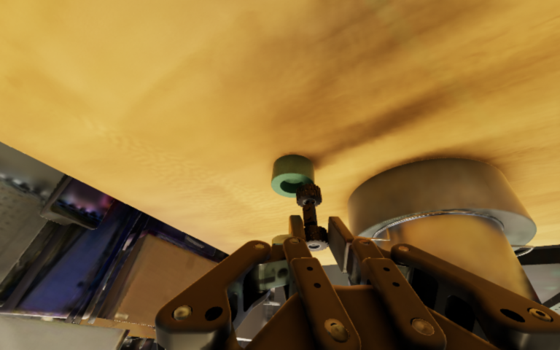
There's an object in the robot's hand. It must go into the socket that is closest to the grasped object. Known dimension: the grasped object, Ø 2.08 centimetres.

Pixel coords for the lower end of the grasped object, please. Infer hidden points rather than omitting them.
[308, 190]

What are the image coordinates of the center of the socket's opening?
[292, 186]

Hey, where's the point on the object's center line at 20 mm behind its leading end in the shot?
[310, 211]

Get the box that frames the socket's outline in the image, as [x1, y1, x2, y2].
[280, 178, 305, 193]

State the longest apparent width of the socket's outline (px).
25

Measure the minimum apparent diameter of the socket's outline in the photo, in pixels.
14

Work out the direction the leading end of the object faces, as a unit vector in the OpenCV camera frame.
[-0.01, -0.77, 0.64]

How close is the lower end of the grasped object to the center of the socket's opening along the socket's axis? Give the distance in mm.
4.4 mm

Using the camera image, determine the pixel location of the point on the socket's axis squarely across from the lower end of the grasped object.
[292, 190]

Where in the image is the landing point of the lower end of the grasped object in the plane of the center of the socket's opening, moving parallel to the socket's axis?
[308, 186]

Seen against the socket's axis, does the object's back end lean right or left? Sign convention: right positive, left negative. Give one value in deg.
5

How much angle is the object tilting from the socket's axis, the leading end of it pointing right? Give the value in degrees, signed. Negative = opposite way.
-5

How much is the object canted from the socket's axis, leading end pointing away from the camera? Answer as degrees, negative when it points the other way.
2

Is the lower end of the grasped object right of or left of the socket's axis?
right
